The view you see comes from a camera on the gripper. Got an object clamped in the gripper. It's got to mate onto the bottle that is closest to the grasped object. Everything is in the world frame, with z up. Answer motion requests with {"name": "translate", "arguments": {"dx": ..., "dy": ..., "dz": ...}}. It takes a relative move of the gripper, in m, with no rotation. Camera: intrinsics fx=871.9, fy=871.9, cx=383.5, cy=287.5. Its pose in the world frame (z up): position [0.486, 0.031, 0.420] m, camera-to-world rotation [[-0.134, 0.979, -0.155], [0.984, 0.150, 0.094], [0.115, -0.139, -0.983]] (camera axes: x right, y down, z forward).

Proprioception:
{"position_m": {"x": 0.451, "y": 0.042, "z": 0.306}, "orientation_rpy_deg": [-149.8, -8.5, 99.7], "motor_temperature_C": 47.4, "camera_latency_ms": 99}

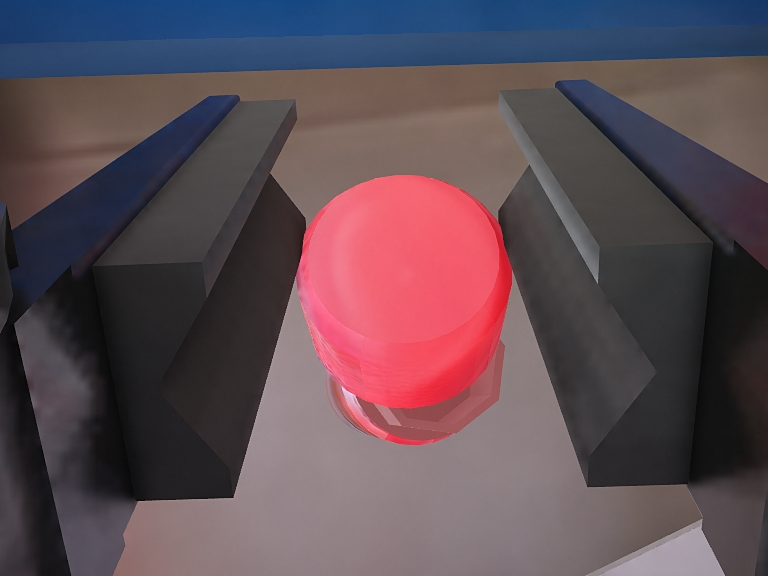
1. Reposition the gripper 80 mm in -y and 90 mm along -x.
{"name": "translate", "arguments": {"dx": -0.090, "dy": -0.080, "dz": 0.000}}

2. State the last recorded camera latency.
99 ms

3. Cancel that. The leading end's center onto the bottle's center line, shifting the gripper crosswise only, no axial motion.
{"name": "translate", "arguments": {"dx": 0.005, "dy": 0.008, "dz": 0.000}}
